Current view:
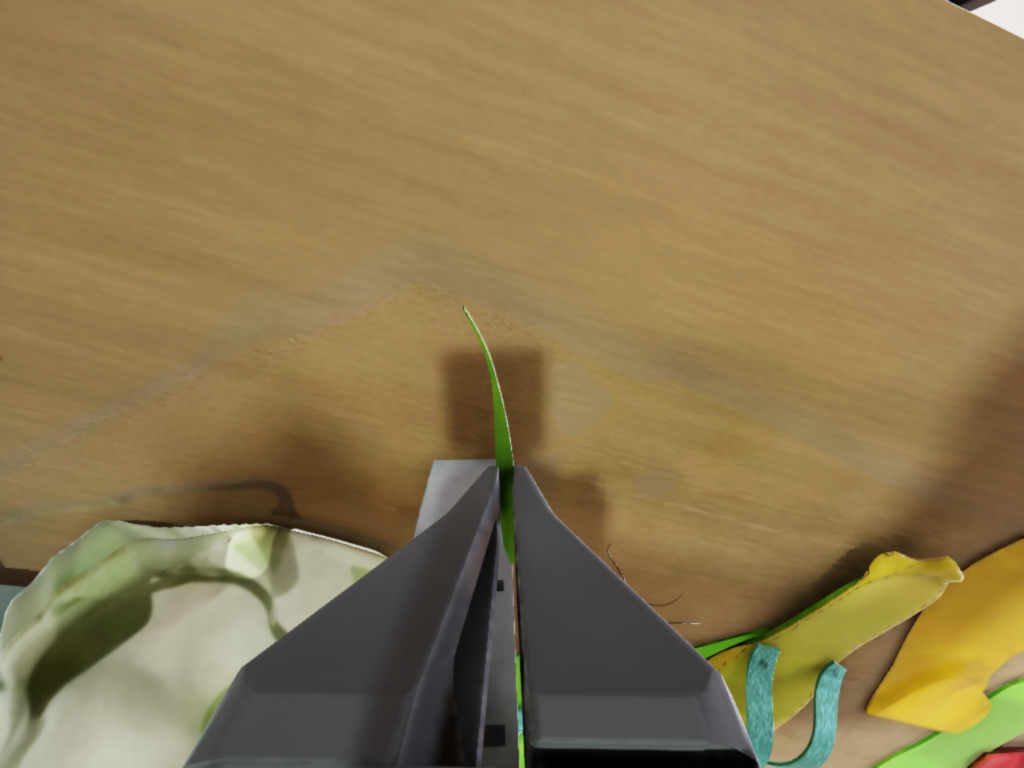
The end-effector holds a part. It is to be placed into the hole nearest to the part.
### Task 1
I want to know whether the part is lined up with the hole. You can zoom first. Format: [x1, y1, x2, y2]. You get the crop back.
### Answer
[430, 470, 610, 650]
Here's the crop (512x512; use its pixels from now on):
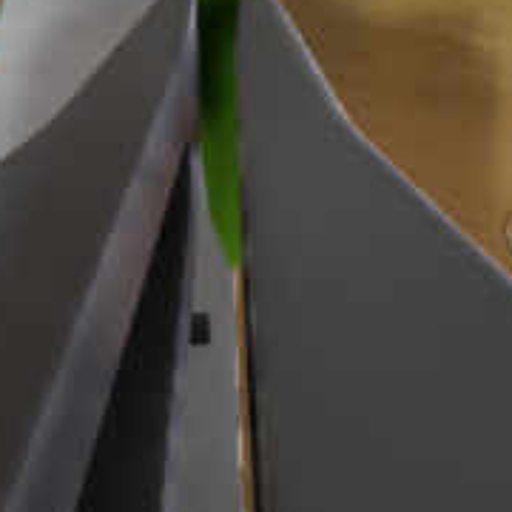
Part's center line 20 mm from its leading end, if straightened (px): x=239, y=116
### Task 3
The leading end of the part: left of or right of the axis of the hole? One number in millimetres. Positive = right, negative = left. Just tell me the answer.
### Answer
7
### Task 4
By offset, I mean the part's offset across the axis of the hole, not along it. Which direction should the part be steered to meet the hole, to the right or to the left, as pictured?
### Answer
It should be steered to the left.
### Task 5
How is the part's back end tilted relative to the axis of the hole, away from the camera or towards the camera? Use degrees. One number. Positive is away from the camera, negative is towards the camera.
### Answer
-0.7
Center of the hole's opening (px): x=176, y=329
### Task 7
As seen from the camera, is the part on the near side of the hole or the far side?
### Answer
near
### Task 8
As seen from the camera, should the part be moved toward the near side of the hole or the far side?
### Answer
far
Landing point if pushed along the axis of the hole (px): x=238, y=337
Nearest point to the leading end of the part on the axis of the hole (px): x=174, y=250
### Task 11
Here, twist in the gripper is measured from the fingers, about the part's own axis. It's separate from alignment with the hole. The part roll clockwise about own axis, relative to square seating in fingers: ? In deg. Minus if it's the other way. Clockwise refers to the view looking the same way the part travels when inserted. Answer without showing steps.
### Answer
-2.0
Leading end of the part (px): x=238, y=258
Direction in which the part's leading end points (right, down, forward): [0.09, 0.91, 0.41]
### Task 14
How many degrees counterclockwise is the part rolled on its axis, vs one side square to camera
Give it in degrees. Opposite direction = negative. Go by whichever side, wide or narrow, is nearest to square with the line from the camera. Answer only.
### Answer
-4.7
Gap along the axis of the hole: 12 mm
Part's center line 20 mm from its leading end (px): x=222, y=118
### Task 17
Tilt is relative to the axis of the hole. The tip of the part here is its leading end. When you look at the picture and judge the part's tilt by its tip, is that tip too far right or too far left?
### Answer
The tip is too far right.
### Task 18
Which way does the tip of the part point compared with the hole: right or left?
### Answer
Right
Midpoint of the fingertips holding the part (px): x=220, y=37
